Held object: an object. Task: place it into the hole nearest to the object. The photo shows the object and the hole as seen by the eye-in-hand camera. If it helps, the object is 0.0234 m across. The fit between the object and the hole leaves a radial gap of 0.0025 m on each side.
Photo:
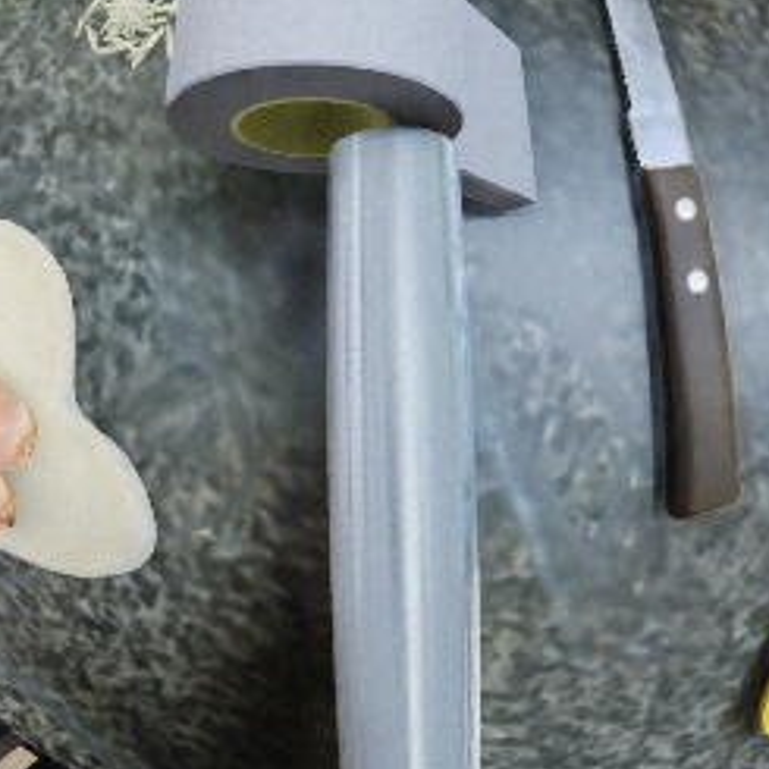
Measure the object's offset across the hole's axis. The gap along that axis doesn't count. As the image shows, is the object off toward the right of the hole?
Yes
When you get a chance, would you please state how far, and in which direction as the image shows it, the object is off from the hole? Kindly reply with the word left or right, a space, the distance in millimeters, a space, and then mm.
right 14.6 mm
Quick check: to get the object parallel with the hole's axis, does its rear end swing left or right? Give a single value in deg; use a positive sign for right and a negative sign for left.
1
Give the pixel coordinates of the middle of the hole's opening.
(313, 131)
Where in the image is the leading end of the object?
(393, 153)
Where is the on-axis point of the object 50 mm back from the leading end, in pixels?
(400, 436)
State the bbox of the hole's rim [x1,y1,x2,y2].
[237, 101, 390, 155]
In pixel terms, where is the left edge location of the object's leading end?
(329, 153)
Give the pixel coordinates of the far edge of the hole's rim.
(318, 155)
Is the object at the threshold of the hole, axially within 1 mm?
No
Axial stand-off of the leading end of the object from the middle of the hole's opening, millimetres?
4.7 mm
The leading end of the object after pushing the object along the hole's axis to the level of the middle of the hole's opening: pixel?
(392, 129)
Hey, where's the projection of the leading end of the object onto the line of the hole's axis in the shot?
(313, 155)
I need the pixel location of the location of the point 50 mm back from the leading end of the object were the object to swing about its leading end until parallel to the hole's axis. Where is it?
(402, 434)
